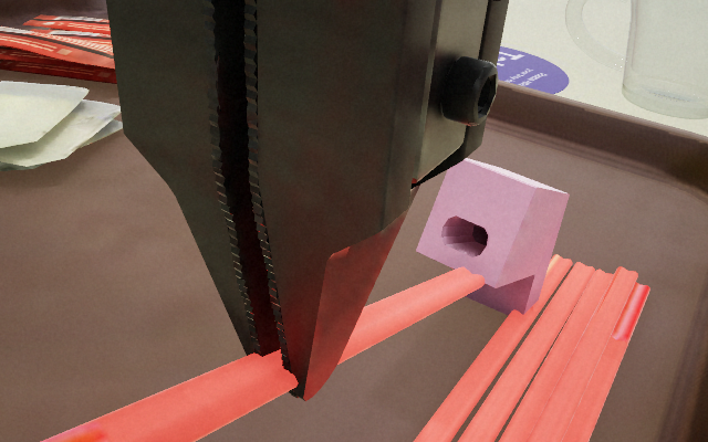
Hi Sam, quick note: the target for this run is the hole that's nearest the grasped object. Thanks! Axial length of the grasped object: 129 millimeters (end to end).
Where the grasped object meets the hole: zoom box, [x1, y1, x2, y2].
[390, 180, 590, 380]
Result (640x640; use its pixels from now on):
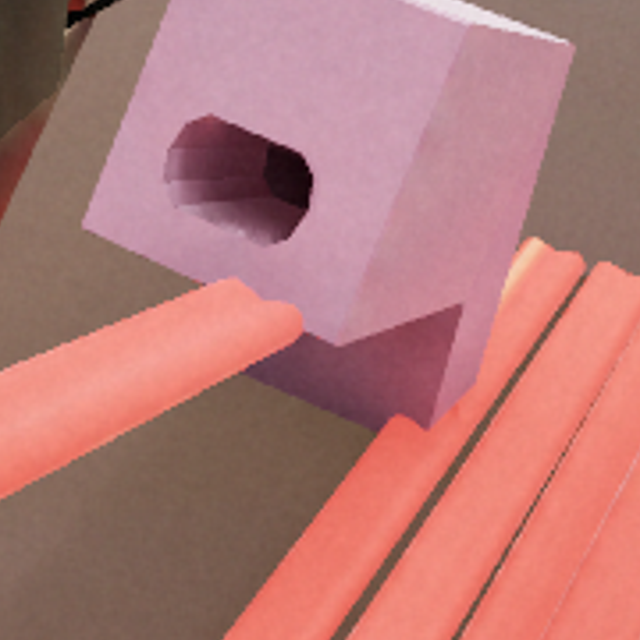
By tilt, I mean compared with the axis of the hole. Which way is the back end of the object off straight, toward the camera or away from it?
Away from the camera, by 3°.
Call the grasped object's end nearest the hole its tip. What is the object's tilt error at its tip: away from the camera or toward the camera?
The tip is off by 3° toward the camera.
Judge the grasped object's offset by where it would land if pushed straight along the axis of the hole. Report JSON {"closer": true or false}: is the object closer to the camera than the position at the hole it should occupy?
{"closer": true}
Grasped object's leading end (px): x=257, y=310
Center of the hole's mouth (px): x=236, y=180
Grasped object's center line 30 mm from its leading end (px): x=78, y=394
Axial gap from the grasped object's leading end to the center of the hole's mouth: 5 mm
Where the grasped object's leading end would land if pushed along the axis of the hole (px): x=278, y=304
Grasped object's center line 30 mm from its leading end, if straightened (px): x=94, y=353
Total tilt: 5 degrees
